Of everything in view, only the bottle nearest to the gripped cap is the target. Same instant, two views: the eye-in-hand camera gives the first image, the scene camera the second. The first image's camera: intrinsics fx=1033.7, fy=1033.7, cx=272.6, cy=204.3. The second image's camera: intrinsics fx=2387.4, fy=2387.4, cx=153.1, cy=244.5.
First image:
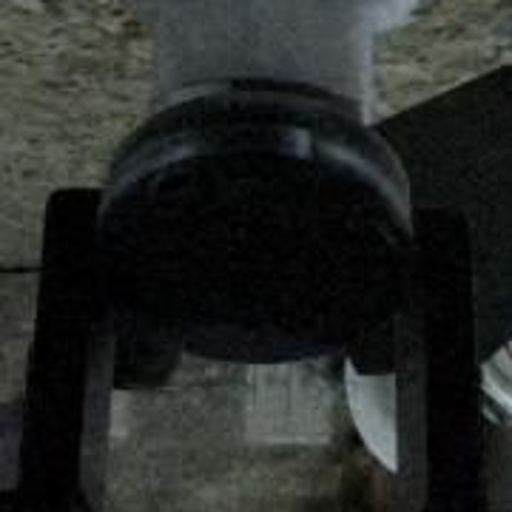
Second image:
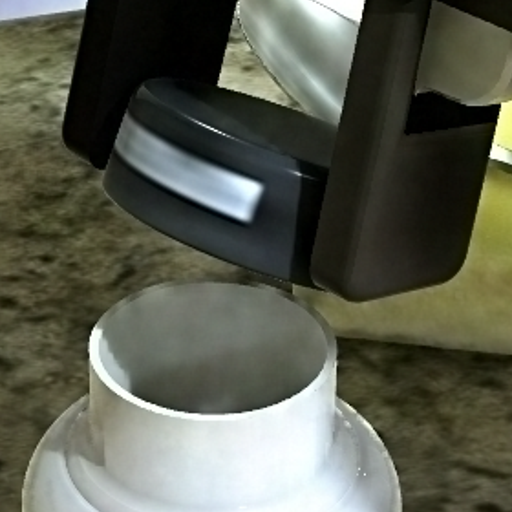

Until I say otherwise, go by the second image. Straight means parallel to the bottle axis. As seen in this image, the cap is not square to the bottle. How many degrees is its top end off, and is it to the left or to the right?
18 degrees, to the right
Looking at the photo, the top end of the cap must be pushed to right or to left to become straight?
left
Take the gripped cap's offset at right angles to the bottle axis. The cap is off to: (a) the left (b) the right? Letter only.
b
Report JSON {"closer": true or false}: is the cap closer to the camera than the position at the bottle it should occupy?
{"closer": false}
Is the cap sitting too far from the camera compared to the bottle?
Yes
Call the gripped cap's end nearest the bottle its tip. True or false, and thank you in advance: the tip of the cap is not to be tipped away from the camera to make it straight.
False
